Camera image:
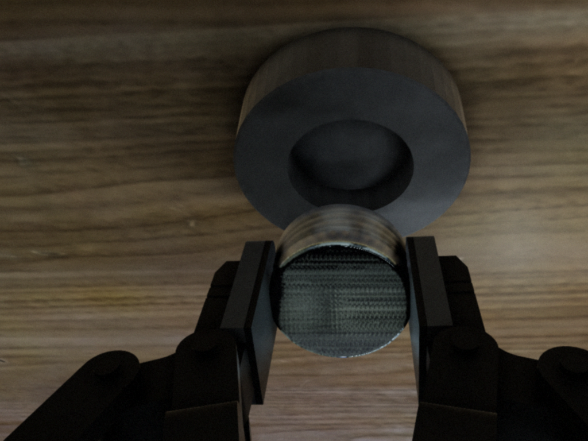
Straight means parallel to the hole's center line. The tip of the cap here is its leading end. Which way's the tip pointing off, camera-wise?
Away from the camera.
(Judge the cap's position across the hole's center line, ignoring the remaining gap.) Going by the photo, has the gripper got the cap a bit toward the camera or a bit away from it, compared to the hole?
A bit away from the camera, 4.9 mm.
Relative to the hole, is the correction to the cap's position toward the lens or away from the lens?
Toward the lens
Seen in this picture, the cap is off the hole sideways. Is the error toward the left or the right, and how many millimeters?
Toward the left, 2.0 mm
